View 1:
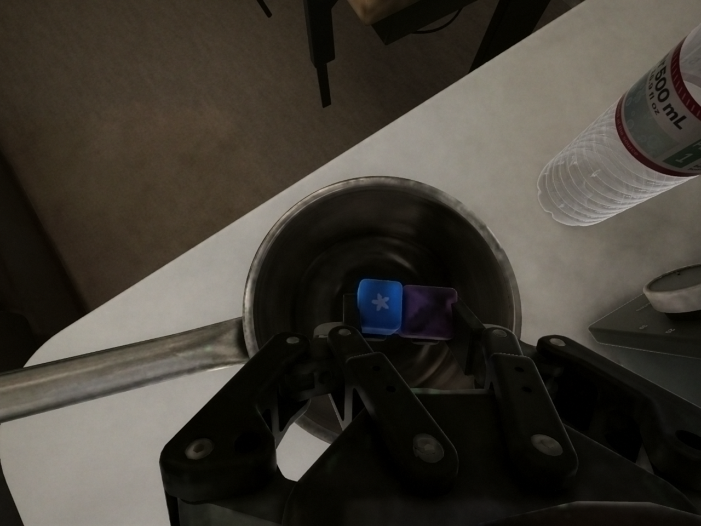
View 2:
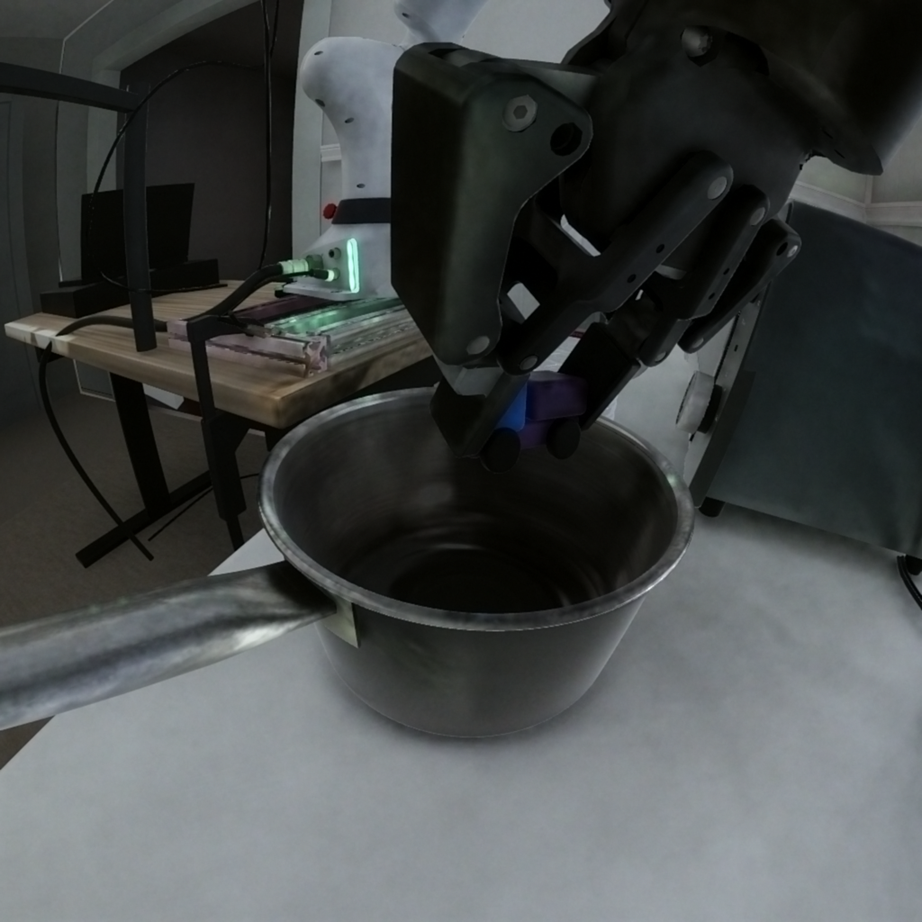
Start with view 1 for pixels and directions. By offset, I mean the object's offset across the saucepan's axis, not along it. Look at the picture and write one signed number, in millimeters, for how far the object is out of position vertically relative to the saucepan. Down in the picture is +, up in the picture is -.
+8.4 mm

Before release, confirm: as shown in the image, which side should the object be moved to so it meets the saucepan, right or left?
Left

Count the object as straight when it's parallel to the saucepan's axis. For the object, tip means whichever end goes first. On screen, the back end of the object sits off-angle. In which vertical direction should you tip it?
Down

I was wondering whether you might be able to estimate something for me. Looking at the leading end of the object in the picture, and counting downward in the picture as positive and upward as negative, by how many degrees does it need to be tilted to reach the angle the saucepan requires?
-9°

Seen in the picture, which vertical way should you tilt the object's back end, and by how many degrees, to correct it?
Down, 9°

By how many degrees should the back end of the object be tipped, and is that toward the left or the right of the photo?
4°, toward the left.

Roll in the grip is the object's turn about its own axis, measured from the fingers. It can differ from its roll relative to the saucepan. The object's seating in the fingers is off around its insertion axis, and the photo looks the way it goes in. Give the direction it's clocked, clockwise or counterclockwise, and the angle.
clockwise, 4°
